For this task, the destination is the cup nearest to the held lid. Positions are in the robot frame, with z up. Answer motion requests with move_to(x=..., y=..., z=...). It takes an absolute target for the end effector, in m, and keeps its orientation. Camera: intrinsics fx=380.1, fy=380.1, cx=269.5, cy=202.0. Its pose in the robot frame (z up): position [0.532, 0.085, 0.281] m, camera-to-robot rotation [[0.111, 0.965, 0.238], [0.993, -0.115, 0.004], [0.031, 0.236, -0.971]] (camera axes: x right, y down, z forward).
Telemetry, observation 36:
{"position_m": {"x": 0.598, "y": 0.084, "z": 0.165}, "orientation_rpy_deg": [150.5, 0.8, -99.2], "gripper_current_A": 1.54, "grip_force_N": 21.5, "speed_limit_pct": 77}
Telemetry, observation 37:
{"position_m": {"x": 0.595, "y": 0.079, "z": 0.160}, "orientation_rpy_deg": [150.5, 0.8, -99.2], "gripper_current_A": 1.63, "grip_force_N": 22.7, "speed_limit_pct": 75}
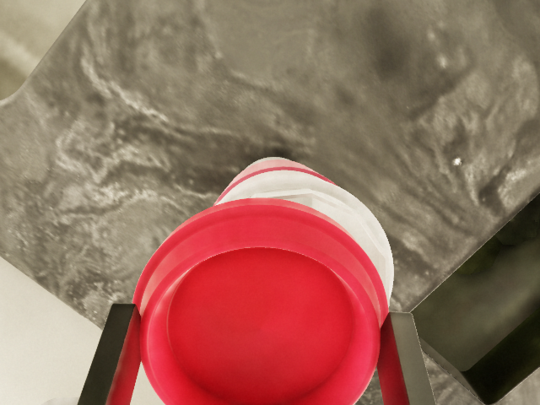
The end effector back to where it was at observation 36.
move_to(x=0.598, y=0.084, z=0.165)

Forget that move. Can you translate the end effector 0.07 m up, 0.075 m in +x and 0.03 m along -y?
move_to(x=0.670, y=0.049, z=0.230)

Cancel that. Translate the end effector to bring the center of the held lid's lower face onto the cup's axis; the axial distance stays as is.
move_to(x=0.593, y=0.092, z=0.160)
